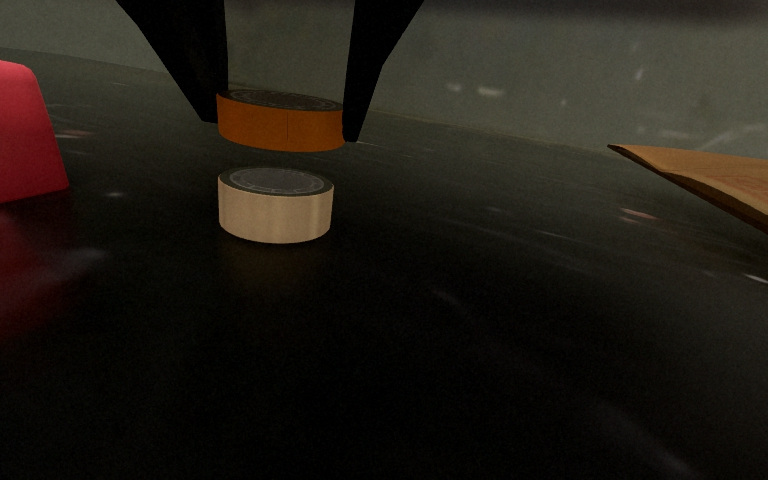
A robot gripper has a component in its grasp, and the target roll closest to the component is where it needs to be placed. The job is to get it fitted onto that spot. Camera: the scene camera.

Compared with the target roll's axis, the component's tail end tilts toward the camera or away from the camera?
toward
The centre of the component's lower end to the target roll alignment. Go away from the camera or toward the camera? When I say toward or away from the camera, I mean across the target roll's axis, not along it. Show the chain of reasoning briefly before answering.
Bottom at (284, 135), target roll at (278, 179)
Gap along the axis ≈ 17.1 mm
Pushed straight on, it lands at (282, 182)
Its miss has a component of 2.6 px toward the camera
Scale that way ≈ 0.71 px/mm
Offset = 2.6 / 0.71 = 3.7 mm
So: away
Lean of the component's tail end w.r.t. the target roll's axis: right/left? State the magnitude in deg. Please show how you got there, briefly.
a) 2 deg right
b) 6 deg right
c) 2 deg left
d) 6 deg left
Bottom at (284, 135)
10 mm back along its center line: (285, 106)
If it were straight, that would be at (285, 106)
The difference has a component of 0.9 px left
At about 3.04 px/mm, that's 0.9 / 3.04 = 0.3 mm
Its tail end leans asin(0.3 / 10) = 2° that way, so its bottom points right
So: c
